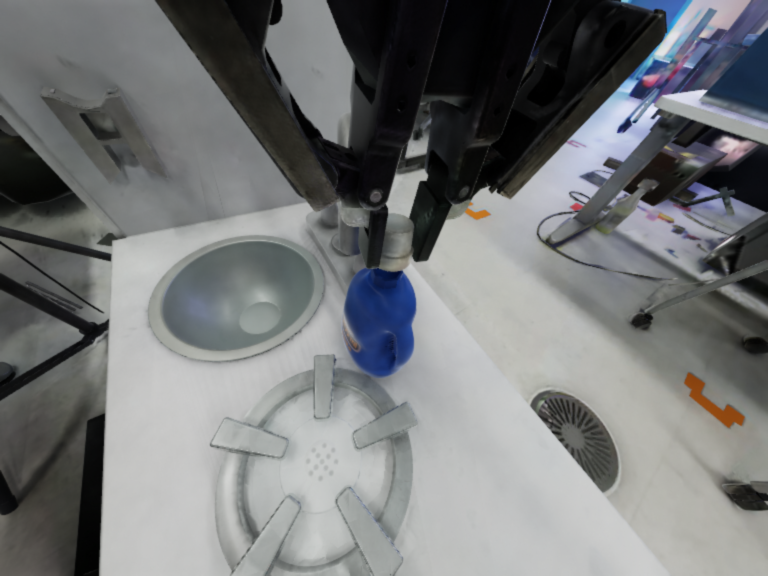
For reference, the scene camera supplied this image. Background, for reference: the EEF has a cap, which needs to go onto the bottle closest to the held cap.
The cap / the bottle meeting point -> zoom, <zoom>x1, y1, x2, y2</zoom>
<zoom>350, 200, 460, 310</zoom>
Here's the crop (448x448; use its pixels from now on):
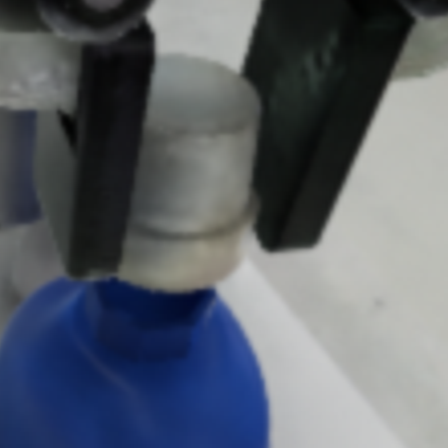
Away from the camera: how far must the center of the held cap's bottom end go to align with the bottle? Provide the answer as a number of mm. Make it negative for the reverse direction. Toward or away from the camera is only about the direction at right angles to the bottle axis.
+0.6
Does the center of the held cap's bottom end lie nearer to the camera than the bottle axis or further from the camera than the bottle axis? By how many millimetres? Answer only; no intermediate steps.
0.6 mm nearer
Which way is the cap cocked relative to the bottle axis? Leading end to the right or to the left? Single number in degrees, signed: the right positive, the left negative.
+1.0
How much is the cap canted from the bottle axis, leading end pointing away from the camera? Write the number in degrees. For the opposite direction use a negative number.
-4.0
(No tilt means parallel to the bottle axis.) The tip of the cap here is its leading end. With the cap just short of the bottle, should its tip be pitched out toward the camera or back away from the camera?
Back away from the camera
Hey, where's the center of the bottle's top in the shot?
(153, 281)
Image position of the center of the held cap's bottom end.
(162, 233)
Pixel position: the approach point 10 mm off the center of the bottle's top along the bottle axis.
(163, 234)
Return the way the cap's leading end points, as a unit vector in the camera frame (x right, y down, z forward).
[-0.13, 0.67, 0.73]
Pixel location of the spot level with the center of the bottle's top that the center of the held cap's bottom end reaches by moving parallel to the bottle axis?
(151, 284)
